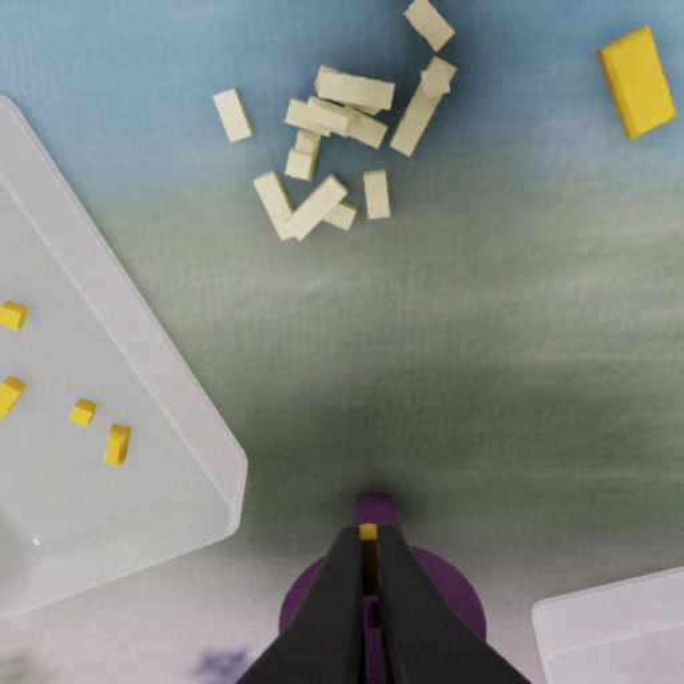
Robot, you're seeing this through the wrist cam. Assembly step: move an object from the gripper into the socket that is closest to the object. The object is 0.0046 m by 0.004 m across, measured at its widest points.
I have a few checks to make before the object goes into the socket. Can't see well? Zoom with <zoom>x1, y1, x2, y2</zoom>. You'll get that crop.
<zoom>240, 454, 470, 684</zoom>
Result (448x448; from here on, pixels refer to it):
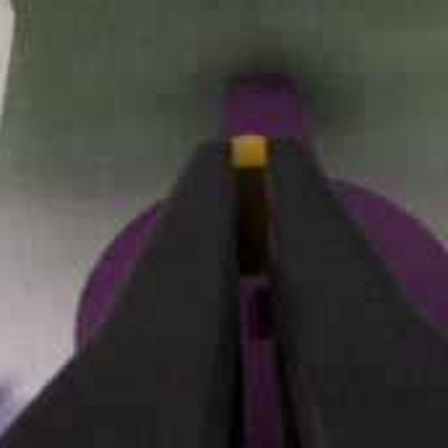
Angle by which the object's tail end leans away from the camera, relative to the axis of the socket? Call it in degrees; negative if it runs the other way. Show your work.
Leading end at (252, 254)
10 mm back along its center line: (249, 166)
If it were straight, that would be at (249, 168)
The difference has a component of 1.7 px away from the camera
At about 8.47 px/mm, that's 1.7 / 8.47 = 0.2 mm
Its tail end leans asin(0.2 / 10) = 1° that way, so its leading end points toward the camera
Final answer: 1
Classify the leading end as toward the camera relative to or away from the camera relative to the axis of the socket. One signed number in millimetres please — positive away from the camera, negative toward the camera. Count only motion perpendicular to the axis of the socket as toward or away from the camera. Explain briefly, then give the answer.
Leading end at (252, 254), socket at (274, 312)
Gap along the axis ≈ 13.1 mm
Pushed straight in, it lands at (257, 358)
Its miss has a component of 45.8 px toward the camera
Scale that way ≈ 8.85 px/mm
Offset = 45.8 / 8.85 = 5.2 mm
Final answer: -5.2
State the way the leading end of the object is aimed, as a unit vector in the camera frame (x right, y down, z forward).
[0.05, 0.90, 0.42]
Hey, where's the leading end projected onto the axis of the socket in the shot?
(270, 210)
